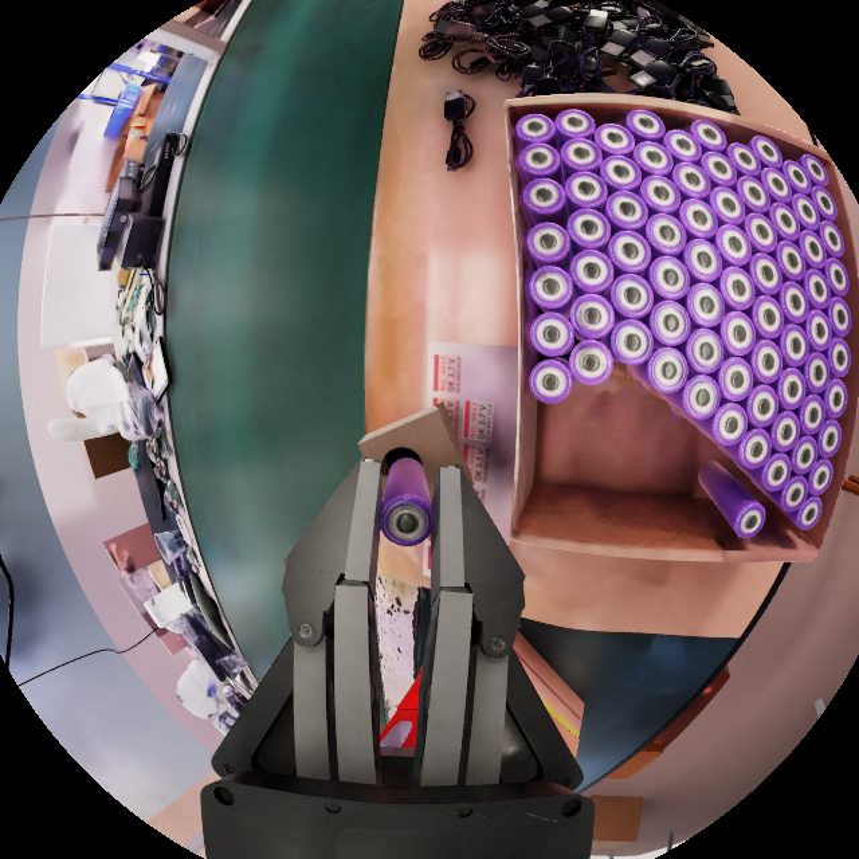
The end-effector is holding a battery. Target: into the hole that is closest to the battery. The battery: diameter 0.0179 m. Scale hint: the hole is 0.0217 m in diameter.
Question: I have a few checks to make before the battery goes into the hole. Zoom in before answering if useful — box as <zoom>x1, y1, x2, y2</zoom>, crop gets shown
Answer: <zoom>350, 410, 490, 550</zoom>
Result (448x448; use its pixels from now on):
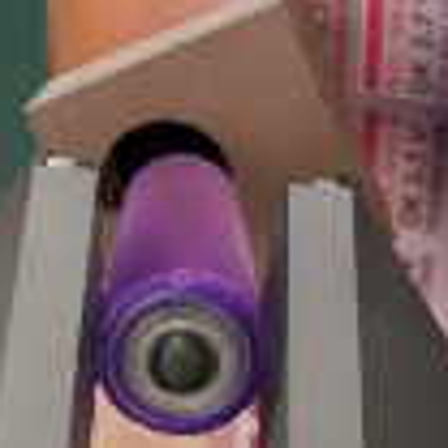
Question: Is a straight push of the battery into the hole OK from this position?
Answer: No. Shift the battery 3 mm left and 2 mm up in the image. Then slide it straight in.
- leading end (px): [181, 207]
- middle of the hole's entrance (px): [165, 185]
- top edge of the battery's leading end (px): [180, 151]
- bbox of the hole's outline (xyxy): [98, 120, 232, 248]
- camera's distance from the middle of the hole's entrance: 17.6 cm
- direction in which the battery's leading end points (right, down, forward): [-0.06, -0.11, 0.99]
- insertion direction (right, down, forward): [-0.06, -0.12, 0.99]
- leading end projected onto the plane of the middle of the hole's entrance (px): [181, 198]
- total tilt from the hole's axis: 0.6°
